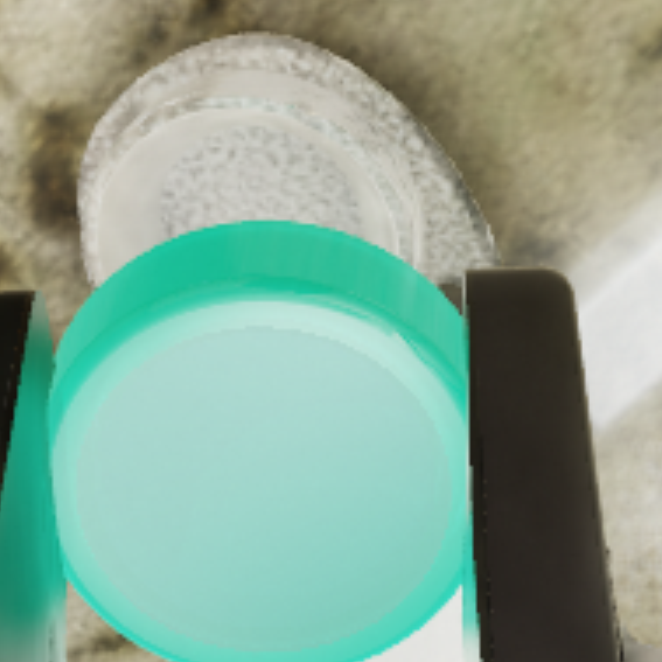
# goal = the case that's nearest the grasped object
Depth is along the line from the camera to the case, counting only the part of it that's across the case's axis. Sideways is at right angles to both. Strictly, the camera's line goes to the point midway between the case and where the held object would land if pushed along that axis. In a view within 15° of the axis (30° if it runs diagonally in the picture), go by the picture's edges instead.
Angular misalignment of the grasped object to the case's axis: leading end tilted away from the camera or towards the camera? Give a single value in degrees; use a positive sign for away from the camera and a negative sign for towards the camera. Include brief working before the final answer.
Leading end at (270, 422)
10 mm back along its center line: (262, 507)
If it were straight, that would be at (238, 507)
The difference has a component of 8.8 px towards the camera
At about 13.02 px/mm, that's 8.8 / 13.02 = 0.7 mm
Its rear end leans asin(0.7 / 10) = 4° that way, so its leading end points away from the camera
Answer: 4

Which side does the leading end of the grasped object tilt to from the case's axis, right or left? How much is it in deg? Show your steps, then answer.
Leading end at (270, 422)
10 mm back along its center line: (262, 507)
If it were straight, that would be at (238, 507)
The difference has a component of 22.4 px right
At about 15.63 px/mm, that's 22.4 / 15.63 = 1.4 mm
Its rear end leans asin(1.4 / 10) = 8° that way, so its leading end points left
Answer: 8 degrees left
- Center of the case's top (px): (246, 252)
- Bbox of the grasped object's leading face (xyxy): [46, 218, 494, 611]
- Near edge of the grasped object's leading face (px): (350, 231)
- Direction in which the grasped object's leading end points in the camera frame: [0.01, -0.30, 0.96]
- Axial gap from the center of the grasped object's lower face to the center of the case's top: 22.4 mm
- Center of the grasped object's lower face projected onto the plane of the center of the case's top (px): (326, 270)
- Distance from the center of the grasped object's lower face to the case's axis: 6.7 mm
